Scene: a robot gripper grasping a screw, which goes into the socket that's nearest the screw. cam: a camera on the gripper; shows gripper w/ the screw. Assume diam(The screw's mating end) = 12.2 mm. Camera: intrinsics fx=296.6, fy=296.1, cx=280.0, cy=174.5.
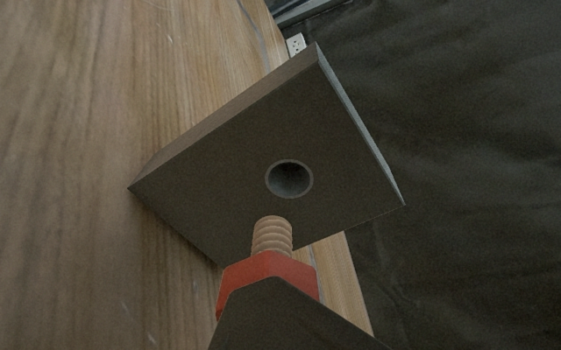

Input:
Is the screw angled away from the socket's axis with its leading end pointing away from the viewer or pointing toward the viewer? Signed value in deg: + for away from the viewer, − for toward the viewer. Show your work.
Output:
Leading end at (272, 228)
10 mm back along its center line: (271, 251)
If it were straight, that would be at (270, 252)
The difference has a component of 1.3 px toward the viewer
At about 2.26 px/mm, that's 1.3 / 2.26 = 0.6 mm
Its back end leans asin(0.6 / 10) = 3° that way, so its leading end points away from the viewer
Answer: 3
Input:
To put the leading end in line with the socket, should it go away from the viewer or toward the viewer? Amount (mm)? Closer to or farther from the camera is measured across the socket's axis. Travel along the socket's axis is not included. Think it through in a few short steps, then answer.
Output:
Leading end at (272, 228), socket at (289, 179)
Gap along the axis ≈ 33.2 mm
Pushed straight in, it lands at (279, 170)
Its miss has a component of 8.3 px toward the viewer
Scale that way ≈ 1.95 px/mm
Offset = 8.3 / 1.95 = 4.3 mm
Answer: away, 4.3 mm
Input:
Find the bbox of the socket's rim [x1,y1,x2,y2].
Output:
[268, 162, 310, 196]
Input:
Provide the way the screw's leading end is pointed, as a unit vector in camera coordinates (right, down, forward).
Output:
[0.01, -0.53, 0.85]
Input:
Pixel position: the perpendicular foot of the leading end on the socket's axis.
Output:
(285, 238)
